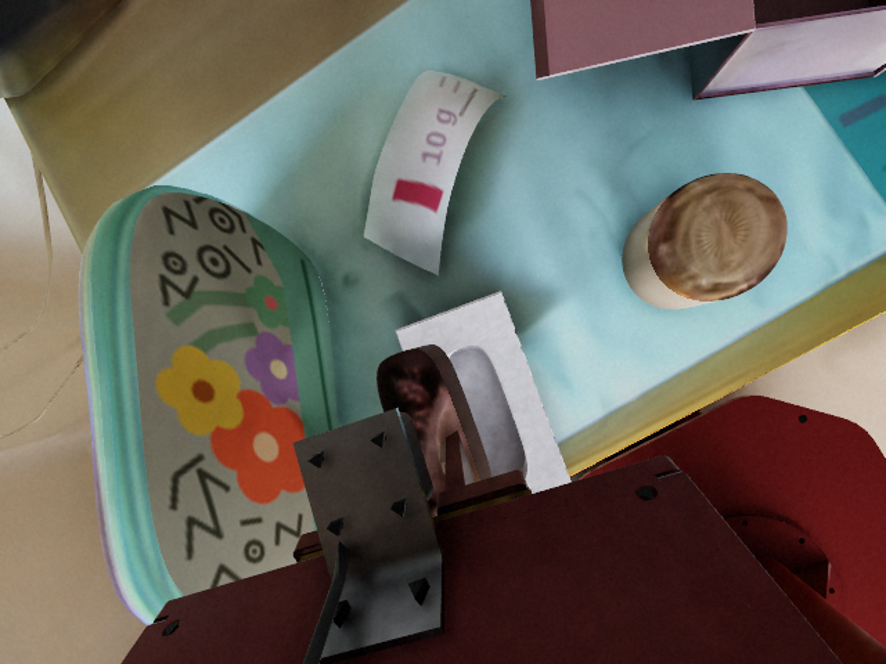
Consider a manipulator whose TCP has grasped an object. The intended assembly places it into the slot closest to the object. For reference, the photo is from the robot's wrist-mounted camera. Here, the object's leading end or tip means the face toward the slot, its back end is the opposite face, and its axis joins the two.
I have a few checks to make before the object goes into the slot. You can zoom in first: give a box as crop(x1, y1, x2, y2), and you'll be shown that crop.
crop(300, 310, 550, 560)
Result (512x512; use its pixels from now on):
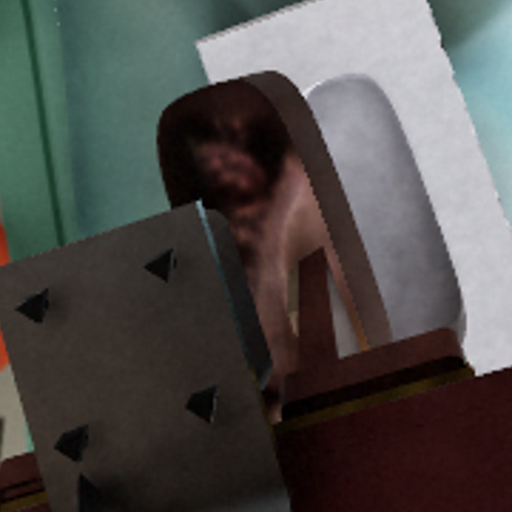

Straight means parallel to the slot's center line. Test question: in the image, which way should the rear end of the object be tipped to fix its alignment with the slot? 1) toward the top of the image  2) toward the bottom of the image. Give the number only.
1

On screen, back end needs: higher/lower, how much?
Higher, 1.7°

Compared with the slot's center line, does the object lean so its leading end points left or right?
right

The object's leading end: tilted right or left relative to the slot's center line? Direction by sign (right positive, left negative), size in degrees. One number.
1.6

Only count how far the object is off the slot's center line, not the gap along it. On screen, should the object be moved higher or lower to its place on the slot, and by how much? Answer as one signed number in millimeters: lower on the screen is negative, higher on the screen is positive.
-1.9 mm

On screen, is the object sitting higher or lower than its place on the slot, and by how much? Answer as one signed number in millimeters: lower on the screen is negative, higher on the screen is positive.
+1.9 mm

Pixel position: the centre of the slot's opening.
[380, 218]

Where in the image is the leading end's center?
[298, 237]

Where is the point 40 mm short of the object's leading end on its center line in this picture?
[267, 287]

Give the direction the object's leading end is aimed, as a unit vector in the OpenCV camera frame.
[0.15, -0.02, 0.99]

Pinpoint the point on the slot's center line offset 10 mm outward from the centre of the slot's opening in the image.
[378, 226]

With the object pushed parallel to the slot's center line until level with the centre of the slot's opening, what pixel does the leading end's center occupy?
[314, 210]

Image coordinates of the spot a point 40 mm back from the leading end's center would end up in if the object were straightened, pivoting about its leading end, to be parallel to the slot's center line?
[273, 281]
